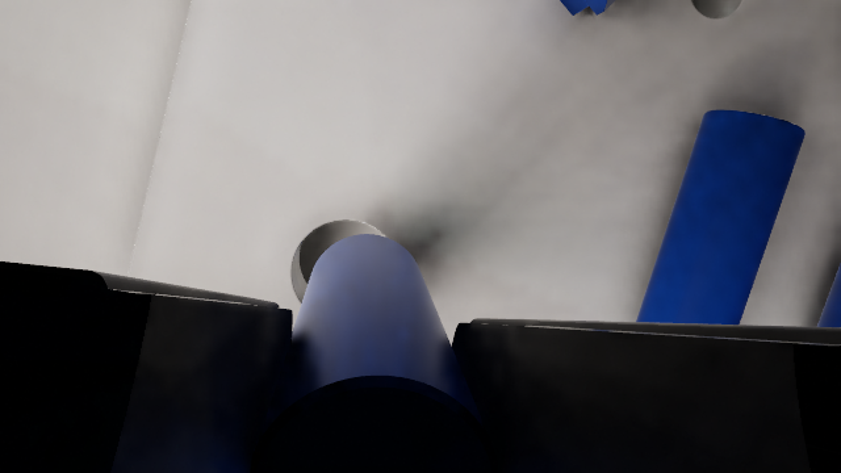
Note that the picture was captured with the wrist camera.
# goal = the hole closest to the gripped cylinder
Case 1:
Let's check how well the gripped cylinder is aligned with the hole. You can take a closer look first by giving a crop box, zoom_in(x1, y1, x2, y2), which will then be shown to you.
zoom_in(180, 73, 580, 473)
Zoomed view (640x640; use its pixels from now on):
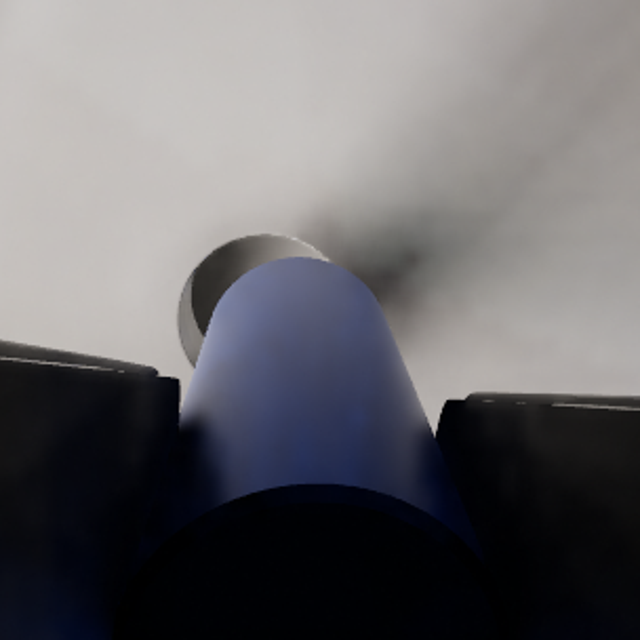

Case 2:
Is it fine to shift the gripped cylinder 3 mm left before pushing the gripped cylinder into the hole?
Not yet. Swing the gripped cylinder's back end 2.2° toward the top of the picture, pivoting on its leading end. Then make that move, and slide it straight in.
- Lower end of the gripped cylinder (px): (298, 345)
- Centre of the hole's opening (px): (265, 319)
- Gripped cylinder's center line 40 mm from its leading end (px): (307, 569)
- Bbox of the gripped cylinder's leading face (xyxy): [207, 256, 389, 431]
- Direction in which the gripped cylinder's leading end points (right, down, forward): [-0.10, -0.18, 0.98]
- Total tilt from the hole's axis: 2.3°
